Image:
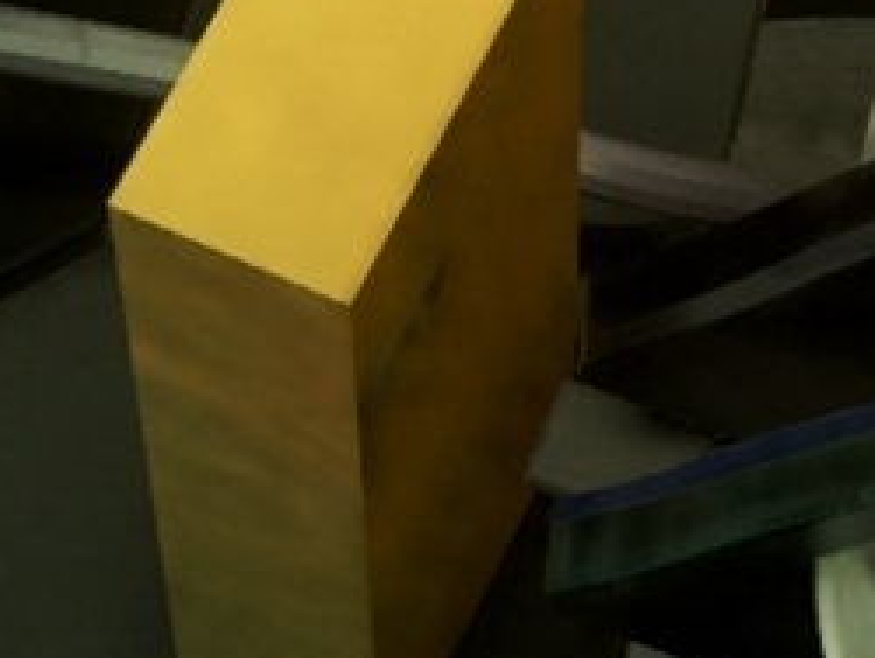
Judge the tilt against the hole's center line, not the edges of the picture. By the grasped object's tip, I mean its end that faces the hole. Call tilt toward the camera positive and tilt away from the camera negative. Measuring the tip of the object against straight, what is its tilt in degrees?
+8°
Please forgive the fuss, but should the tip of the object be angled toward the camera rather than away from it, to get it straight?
No
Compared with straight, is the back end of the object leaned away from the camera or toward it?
Away from the camera
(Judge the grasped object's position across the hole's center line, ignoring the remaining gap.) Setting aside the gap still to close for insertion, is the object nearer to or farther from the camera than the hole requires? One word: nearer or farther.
farther
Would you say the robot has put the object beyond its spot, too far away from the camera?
Yes
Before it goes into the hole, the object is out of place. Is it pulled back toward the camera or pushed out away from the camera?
Pushed out
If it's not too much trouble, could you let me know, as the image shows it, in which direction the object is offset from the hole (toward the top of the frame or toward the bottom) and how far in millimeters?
Toward the bottom of the frame, 3.1 mm
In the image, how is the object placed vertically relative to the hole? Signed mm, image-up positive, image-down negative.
-3.1 mm
